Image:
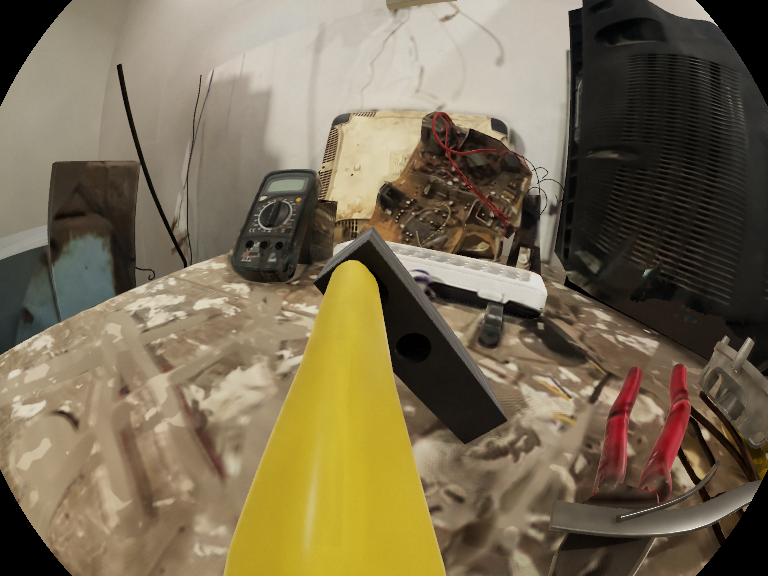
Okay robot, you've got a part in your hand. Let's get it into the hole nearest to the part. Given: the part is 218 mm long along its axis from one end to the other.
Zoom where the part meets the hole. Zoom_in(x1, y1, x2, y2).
zoom_in(220, 210, 440, 430)
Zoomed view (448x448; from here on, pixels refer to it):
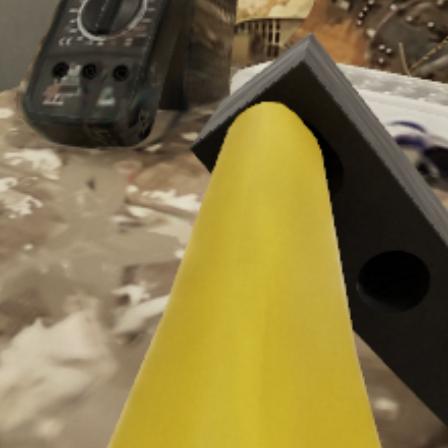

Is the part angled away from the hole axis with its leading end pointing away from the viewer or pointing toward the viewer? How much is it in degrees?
Toward, 0.9°

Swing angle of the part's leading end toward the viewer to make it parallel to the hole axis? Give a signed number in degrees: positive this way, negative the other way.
-0.9

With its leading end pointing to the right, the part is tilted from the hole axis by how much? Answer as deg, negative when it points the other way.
-4.1

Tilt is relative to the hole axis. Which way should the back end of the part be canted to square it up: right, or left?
It should be canted left.

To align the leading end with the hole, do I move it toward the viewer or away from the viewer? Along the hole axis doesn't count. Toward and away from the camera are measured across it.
Away

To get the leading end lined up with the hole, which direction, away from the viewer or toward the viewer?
Away
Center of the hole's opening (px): (294, 165)
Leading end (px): (274, 143)
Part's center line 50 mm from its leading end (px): (259, 355)
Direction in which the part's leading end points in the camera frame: [-0.06, -0.38, 0.92]
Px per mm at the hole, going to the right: 6.1
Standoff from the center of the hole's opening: 3 mm
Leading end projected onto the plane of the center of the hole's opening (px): (276, 138)
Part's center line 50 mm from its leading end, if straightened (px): (219, 340)
